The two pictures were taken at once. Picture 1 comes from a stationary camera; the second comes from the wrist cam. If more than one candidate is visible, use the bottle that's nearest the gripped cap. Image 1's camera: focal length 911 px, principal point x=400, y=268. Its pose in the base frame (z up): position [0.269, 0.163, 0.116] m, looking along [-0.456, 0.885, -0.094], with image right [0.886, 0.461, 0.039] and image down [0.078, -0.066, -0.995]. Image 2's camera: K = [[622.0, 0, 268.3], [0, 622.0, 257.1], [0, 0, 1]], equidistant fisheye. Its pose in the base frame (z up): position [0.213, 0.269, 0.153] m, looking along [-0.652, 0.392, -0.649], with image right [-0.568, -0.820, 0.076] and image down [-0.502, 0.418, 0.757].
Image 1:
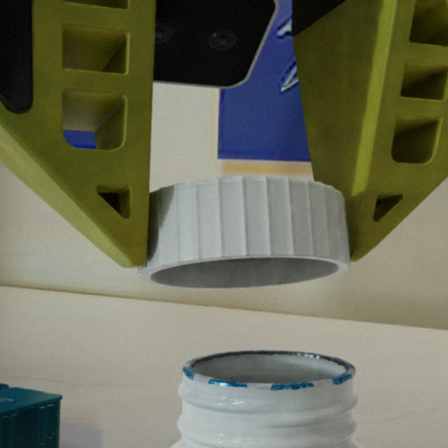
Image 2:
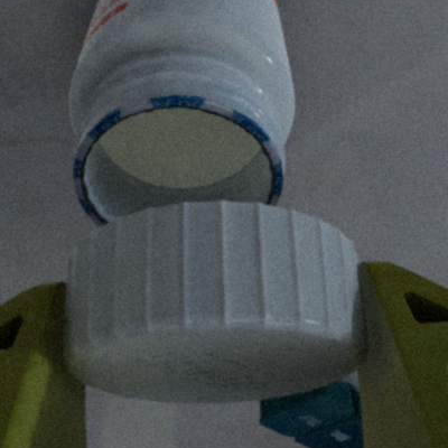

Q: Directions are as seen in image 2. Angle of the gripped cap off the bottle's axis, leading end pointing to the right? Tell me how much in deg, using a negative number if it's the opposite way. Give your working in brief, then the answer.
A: Leading end at x=213, y=272
10 mm back along its center line: x=215, y=337
If it were straight, that would be at x=214, y=329
The difference has a component of 1.1 px to the right
At about 7.27 px/mm, that's 1.1 / 7.27 = 0.2 mm
Its back end leans asin(0.2 / 10) = 1° that way, so its leading end points to the left
Final answer: -1
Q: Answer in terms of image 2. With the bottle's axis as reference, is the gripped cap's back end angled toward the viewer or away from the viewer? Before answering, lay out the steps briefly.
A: If it were straight, the gripped cap would be seen about 51° from end-on
It's seen about 66° from end-on
Its back end leans 66 - 51 = 15° away from the viewer, so its leading end points toward the viewer
Final answer: Away
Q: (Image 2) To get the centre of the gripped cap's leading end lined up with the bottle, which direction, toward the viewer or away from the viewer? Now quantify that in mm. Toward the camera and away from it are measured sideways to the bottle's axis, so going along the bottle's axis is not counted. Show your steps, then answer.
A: Image 2: leading end at x=213, y=272, bottle at x=177, y=186
Image 1: leading end at x=246, y=274, bottle at x=270, y=365
Let g be the gap along the axis, d the offset away from image 2's camera, and s the offset to the right in image 2
s ≈ 5.7 mm
In image 2 it looks 12.2 mm out along the axis: 0.68 g + 0.73 d - 0.03 s = 12.2
In image 1 it looks 18.3 mm out along the axis: 0.98 g + 0.2 d - 0.05 s = 18.3
Solving: g = 19.1 mm, d = -0.9 mm
Final answer: 0.9 mm away
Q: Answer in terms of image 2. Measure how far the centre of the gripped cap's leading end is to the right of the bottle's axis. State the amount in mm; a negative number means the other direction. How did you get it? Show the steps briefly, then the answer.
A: Leading end at x=213, y=272, bottle at x=177, y=186
Gap along the axis ≈ 19.1 mm
Pushed straight on, it lands at x=211, y=183
Its miss has a component of 34.0 px to the right
Scale that way ≈ 6.0 px/mm
Offset = 34.0 / 6.0 = 5.7 mm
Final answer: 5.7
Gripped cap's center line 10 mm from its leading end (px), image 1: x=243, y=225
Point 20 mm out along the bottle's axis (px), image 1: x=272, y=269
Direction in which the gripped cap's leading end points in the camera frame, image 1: [0.08, 0.99, -0.15]
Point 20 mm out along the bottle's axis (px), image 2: x=174, y=280
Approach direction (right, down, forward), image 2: [-0.08, -0.76, 0.65]
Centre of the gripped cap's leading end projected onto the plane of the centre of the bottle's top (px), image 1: x=244, y=367
